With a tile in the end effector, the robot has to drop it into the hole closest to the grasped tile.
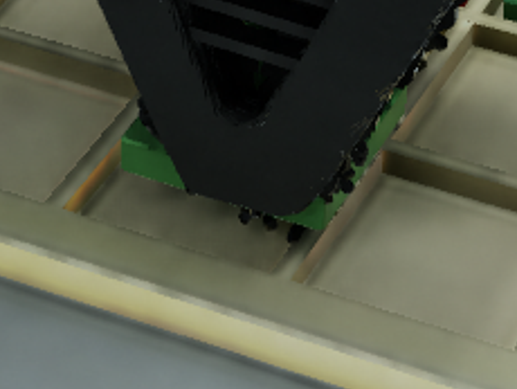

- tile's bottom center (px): (264, 140)
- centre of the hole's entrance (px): (215, 176)
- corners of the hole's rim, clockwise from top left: (163, 85), (367, 144), (270, 274), (58, 209)
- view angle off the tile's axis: 52.9 deg
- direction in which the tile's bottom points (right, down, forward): [0.00, 0.73, 0.68]
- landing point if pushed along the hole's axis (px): (263, 173)

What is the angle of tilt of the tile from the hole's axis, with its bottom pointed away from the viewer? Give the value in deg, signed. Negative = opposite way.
0.3

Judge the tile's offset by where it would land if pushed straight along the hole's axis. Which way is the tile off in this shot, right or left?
It's off to the right.

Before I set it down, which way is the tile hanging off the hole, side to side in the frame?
Right

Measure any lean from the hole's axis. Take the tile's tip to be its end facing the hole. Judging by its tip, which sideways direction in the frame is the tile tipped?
Left

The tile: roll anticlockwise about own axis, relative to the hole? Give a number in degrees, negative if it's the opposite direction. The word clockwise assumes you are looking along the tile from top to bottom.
1.5

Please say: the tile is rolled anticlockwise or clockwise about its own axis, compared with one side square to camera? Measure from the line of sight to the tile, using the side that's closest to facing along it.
clockwise
